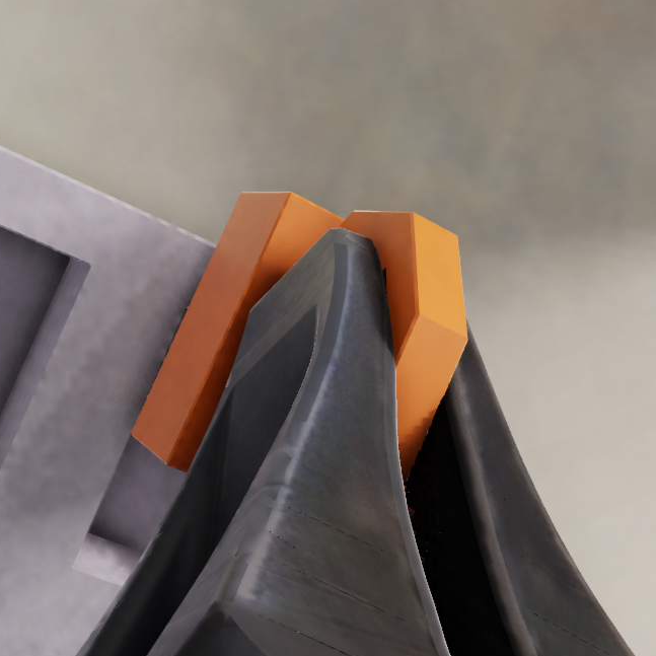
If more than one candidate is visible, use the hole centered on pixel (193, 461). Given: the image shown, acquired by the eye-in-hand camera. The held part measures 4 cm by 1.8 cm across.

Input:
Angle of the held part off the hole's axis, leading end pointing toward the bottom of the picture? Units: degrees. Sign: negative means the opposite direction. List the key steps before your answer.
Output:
Leading end at (237, 335)
50 mm back along its center line: (376, 385)
If it were straight, that would be at (346, 380)
The difference has a component of 6.4 px toward the bottom of the picture
At about 8.87 px/mm, that's 6.4 / 8.87 = 0.7 mm
Its tail end leans asin(0.7 / 50) = 1° that way, so its leading end points toward the top of the picture
=> -1

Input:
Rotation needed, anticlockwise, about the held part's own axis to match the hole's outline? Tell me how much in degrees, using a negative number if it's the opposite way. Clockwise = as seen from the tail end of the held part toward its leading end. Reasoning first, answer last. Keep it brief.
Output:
Across its leading end, its midline runs from (182, 456) to (291, 216)
Matched to the hole, that would run from (185, 457) to (288, 215)
So it's rolled about 1° clockwise
=> 1

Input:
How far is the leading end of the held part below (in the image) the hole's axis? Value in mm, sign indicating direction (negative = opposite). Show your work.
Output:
Leading end at (237, 335), hole at (193, 461)
Gap along the axis ≈ 7.8 mm
Pushed straight in, it lands at (225, 330)
Its miss has a component of 129.4 px toward the top of the picture
Scale that way ≈ 6.26 px/mm
Offset = 129.4 / 6.26 = 20.7 mm
=> -20.7

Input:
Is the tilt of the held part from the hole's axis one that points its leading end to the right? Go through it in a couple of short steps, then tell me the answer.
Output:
Leading end at (237, 335)
50 mm back along its center line: (376, 385)
If it were straight, that would be at (346, 380)
The difference has a component of 30.0 px to the right
At about 8.4 px/mm, that's 30.0 / 8.4 = 3.6 mm
Its tail end leans asin(3.6 / 50) = 4° that way, so its leading end points to the left
=> no
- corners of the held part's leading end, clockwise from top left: (241, 191), (339, 241), (233, 477), (129, 434)
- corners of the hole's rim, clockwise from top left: (186, 305), (309, 359), (199, 614), (71, 568)
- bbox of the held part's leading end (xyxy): [129, 191, 339, 477]
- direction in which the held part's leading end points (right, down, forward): [-0.36, -0.06, 0.93]
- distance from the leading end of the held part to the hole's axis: 21.3 mm
